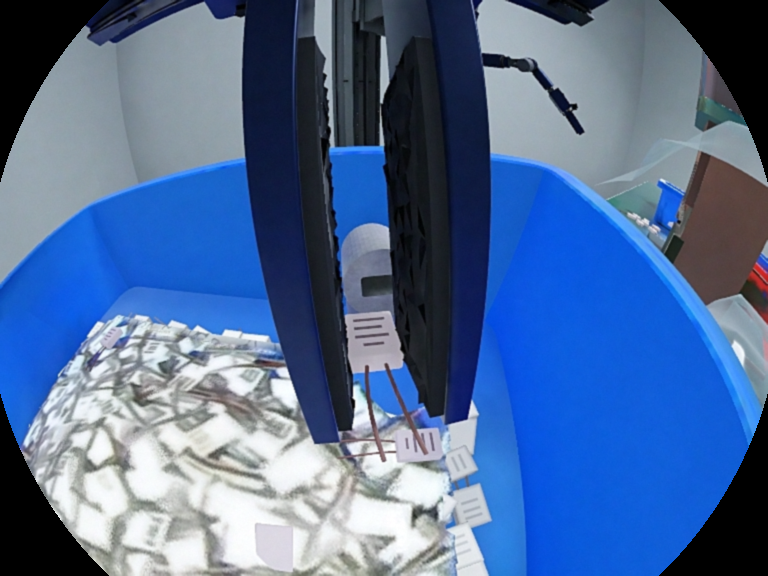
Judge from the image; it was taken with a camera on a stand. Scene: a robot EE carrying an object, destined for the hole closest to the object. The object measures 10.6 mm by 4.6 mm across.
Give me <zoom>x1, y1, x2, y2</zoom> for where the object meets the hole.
<zoom>190, 230, 490, 530</zoom>
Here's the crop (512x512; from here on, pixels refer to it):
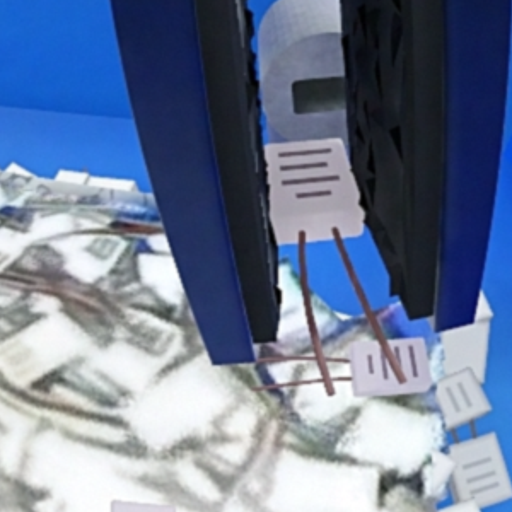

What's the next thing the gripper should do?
Shift the object 6.1 mm to the right and 3.8 mm away from the viewer. Then slide it straight in.
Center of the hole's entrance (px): [328, 94]
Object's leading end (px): [302, 153]
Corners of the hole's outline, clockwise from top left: [291, 80], [363, 73], [363, 107], [293, 115]
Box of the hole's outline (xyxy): [291, 73, 363, 115]
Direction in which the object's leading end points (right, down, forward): [-0.16, -0.48, 0.86]

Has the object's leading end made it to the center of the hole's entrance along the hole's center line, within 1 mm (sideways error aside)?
No
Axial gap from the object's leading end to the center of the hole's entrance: 21.0 mm
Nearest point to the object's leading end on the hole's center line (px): [351, 163]
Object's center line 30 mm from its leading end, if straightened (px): [342, 345]
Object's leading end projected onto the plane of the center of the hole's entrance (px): [289, 85]
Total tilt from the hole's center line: 1°
